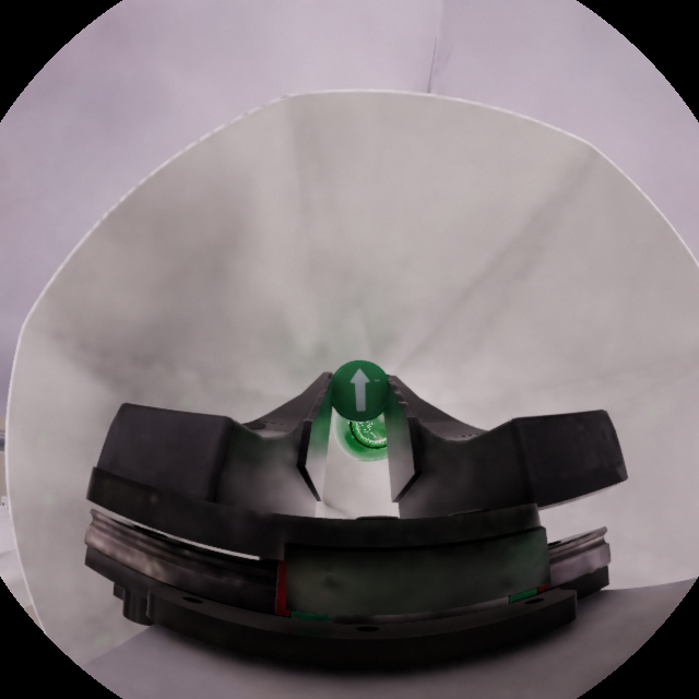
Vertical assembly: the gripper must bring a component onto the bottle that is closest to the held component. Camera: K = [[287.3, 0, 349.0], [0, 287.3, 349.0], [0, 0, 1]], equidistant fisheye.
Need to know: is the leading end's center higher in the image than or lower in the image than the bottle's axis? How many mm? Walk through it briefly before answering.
Leading end at [359, 393], bottle at [377, 422]
Gap along the axis ≈ 10.4 mm
Pushed straight on, it lands at [359, 395]
Its miss has a component of 26.6 px up in the image
Scale that way ≈ 1.84 px/mm
Offset = 26.6 / 1.84 = 14.5 mm
=> higher, 14.5 mm
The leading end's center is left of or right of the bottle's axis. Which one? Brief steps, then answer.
Leading end at [359, 393], bottle at [377, 422]
Gap along the axis ≈ 10.4 mm
Pushed straight on, it lands at [359, 395]
Its miss has a component of 18.0 px left
Scale that way ≈ 1.86 px/mm
Offset = 18.0 / 1.86 = 9.7 mm
=> left
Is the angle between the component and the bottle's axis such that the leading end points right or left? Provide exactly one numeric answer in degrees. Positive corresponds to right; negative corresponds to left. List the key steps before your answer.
Leading end at [359, 393]
10 mm back along its center line: [360, 390]
If it were straight, that would be at [359, 390]
The difference has a component of 0.3 px right
At about 2.12 px/mm, that's 0.3 / 2.12 = 0.1 mm
Its back end leans asin(0.1 / 10) = 1° that way, so its leading end points left
=> -1
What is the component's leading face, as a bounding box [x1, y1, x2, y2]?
[330, 364, 388, 422]
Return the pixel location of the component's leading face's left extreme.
[330, 393]
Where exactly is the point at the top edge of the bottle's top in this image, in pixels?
[377, 399]
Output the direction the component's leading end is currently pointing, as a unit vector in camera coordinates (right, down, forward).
[0.01, 0.26, 0.97]
